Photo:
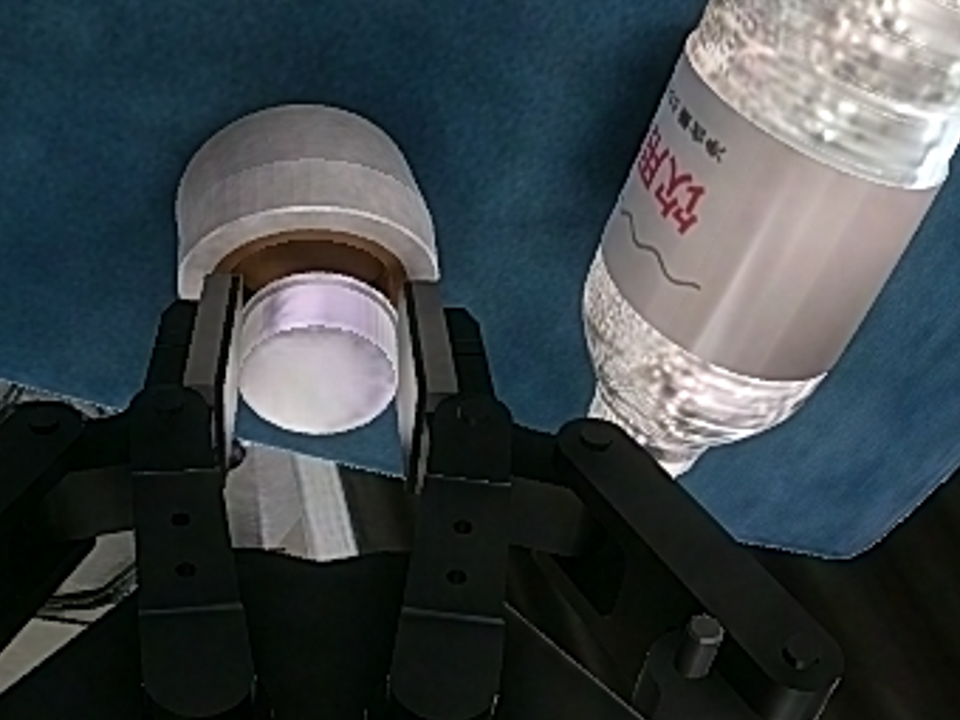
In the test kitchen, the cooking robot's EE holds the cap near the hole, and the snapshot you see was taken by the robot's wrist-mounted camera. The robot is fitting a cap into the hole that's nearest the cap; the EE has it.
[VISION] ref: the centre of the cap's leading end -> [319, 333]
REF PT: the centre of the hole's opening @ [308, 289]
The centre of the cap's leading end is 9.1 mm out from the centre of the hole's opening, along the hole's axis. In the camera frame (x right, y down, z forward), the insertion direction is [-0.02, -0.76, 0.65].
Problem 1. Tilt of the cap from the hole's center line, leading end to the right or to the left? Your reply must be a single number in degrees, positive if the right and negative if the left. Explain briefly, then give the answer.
Leading end at [319, 333]
10 mm back along its center line: [318, 369]
If it were straight, that would be at [320, 377]
The difference has a component of 2.5 px to the left
At about 5.31 px/mm, that's 2.5 / 5.31 = 0.5 mm
Its back end leans asin(0.5 / 10) = 3° that way, so its leading end points to the right
Final answer: 3
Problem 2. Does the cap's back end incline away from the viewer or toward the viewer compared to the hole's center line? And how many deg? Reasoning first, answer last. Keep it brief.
If it were straight, the cap would be seen about 58° from end-on
It's seen about 44° from end-on
Its back end leans 58 - 44 = 14° toward the viewer, so its leading end points away from the viewer
Final answer: toward, 14 deg
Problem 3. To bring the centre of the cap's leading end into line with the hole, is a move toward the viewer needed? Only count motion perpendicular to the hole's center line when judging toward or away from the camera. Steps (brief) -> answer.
Leading end at [319, 333], hole at [308, 289]
Gap along the axis ≈ 9.1 mm
Pushed straight in, it lands at [317, 294]
Its miss has a component of 5.1 px away from the viewer
Scale that way ≈ 2.81 px/mm
Offset = 5.1 / 2.81 = 1.8 mm
Final answer: yes
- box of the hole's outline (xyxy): [224, 239, 391, 334]
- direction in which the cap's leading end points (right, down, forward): [0.04, -0.57, 0.82]
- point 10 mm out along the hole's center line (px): [309, 332]
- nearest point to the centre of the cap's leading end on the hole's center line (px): [309, 328]
